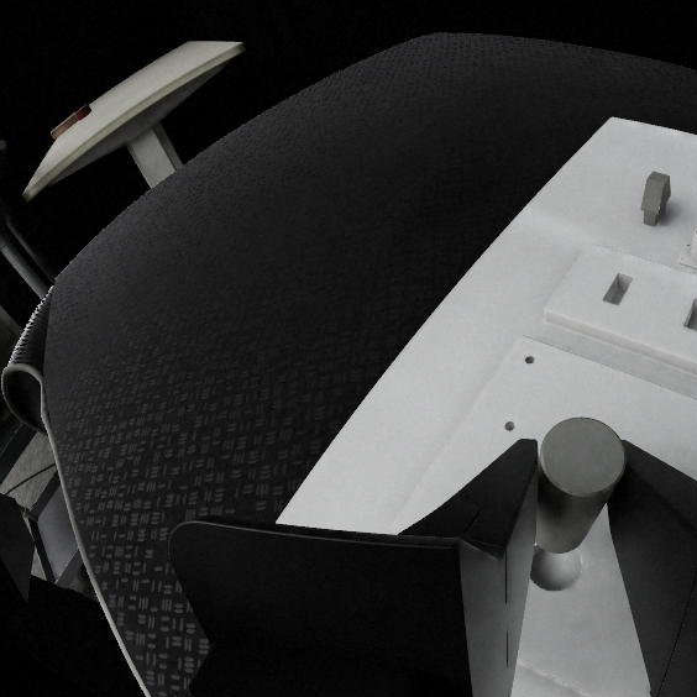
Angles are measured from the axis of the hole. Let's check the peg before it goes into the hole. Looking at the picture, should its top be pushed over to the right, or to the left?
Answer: Left
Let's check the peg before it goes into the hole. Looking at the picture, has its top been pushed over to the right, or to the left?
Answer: Right
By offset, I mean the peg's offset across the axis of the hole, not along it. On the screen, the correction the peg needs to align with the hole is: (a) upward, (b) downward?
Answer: (b) downward
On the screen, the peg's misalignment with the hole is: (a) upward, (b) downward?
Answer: (a) upward
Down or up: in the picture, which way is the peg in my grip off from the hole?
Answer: up
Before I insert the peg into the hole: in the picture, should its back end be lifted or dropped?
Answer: Lifted
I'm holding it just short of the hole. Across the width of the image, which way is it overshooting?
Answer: To the right.
